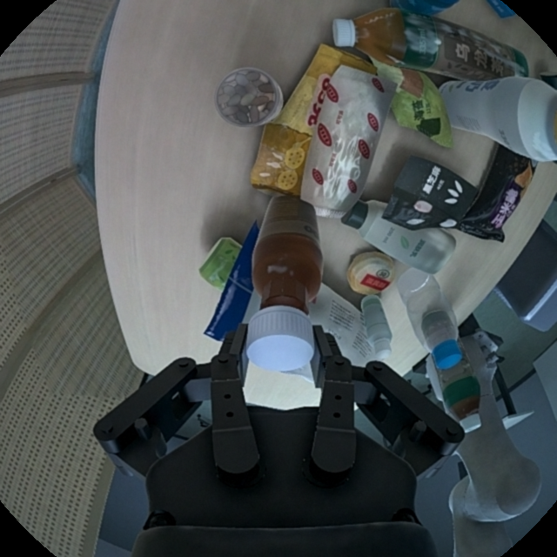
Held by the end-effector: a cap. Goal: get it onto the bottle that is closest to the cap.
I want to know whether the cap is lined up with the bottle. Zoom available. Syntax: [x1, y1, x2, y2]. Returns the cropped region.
[220, 250, 330, 360]
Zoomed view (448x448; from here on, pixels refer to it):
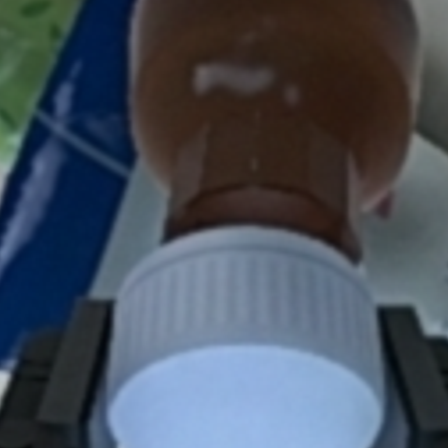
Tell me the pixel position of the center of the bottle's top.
[259, 255]
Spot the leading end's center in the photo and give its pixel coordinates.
[245, 312]
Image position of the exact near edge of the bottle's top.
[267, 181]
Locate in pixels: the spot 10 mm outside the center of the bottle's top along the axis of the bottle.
[255, 301]
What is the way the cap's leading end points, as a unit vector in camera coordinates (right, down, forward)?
[0.00, -0.62, 0.78]
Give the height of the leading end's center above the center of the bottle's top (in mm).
15
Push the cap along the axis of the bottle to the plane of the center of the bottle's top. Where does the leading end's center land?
[252, 241]
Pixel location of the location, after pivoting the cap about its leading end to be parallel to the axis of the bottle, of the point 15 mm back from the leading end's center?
[237, 392]
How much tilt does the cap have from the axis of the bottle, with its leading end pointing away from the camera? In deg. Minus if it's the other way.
0
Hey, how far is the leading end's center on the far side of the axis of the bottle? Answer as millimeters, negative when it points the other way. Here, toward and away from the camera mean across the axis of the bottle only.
-3
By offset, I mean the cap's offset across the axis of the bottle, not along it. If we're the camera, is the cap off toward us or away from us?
toward us
